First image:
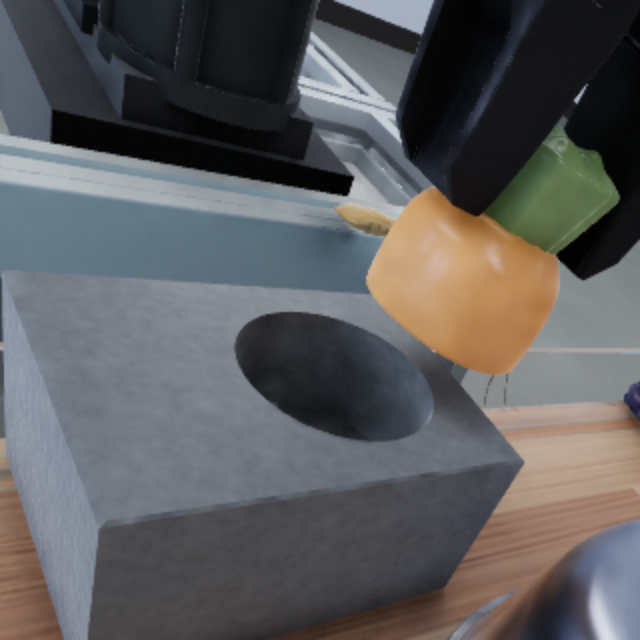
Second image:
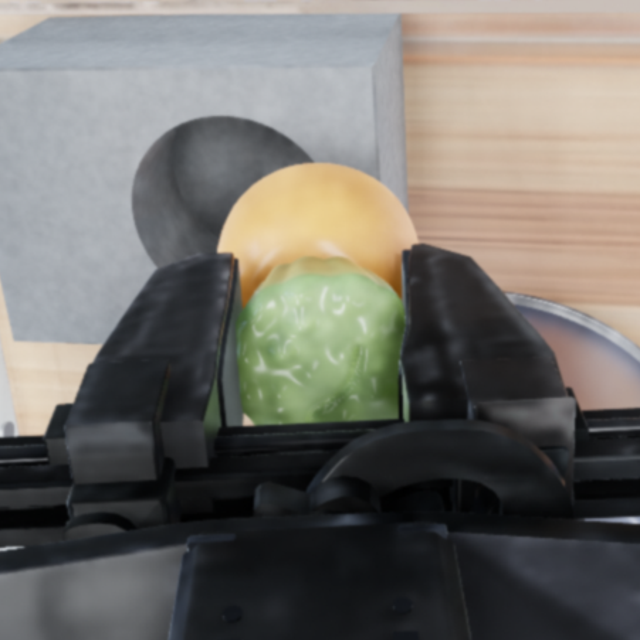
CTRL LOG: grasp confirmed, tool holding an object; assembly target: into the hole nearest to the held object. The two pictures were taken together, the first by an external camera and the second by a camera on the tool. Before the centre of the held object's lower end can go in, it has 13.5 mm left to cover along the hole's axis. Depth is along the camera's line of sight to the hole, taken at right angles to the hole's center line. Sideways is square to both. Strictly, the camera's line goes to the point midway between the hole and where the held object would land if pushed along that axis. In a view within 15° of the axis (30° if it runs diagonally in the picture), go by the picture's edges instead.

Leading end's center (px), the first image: (440, 323)
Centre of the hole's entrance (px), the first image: (338, 371)
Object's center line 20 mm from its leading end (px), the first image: (490, 243)
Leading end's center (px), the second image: (318, 252)
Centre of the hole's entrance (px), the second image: (231, 216)
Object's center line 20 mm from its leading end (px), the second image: (319, 302)
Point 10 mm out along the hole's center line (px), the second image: (218, 237)
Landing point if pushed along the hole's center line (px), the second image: (330, 223)
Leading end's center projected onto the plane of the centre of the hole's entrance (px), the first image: (417, 373)

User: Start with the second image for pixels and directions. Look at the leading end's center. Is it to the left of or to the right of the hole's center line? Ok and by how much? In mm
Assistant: 18.5 mm right

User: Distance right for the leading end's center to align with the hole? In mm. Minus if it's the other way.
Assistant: -18.5

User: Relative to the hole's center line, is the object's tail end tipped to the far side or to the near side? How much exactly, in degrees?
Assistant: 6° to the near side

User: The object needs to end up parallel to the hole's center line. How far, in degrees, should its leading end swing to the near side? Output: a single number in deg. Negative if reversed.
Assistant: 6

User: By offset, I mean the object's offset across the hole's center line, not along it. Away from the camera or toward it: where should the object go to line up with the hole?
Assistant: Away from it

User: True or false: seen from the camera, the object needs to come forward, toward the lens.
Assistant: False

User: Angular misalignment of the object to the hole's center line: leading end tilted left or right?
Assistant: Left

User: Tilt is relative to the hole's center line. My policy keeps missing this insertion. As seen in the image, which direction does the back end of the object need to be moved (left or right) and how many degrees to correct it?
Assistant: Left, 9 degrees

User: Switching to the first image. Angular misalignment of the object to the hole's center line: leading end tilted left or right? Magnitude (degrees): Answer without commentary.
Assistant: 8° left
